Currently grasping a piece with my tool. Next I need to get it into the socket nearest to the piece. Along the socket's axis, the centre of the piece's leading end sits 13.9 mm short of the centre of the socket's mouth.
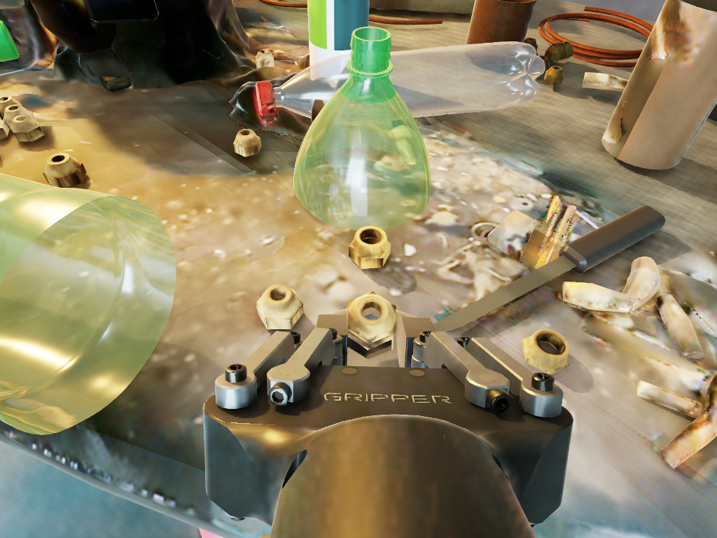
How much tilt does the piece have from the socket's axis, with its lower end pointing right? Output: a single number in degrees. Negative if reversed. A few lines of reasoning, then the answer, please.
Lower end at (369, 324)
10 mm back along its center line: (370, 317)
If it were straight, that would be at (370, 312)
The difference has a component of 0.4 px right
At about 2.03 px/mm, that's 0.4 / 2.03 = 0.2 mm
Its rear end leans asin(0.2 / 10) = 1° that way, so its lower end points left
So: -1

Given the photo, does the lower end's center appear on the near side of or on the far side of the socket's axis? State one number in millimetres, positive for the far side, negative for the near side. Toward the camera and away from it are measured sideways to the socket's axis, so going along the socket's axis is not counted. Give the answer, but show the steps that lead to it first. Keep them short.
Lower end at (369, 324), socket at (369, 335)
Gap along the axis ≈ 13.9 mm
Pushed straight in, it lands at (368, 339)
Its miss has a component of 4.5 px to the near side
Scale that way ≈ 1.55 px/mm
Offset = 4.5 / 1.55 = 2.9 mm
So: -2.9

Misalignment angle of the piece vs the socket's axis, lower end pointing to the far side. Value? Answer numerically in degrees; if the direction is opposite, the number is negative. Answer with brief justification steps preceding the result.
If it were straight, the piece would be seen about 37° from end-on
It's seen about 21° from end-on
Its rear end leans 37 - 21 = 16° to the near side, so its lower end points to the far side
So: 16

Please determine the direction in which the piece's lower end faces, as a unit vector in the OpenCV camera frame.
[-0.03, 0.46, 0.89]
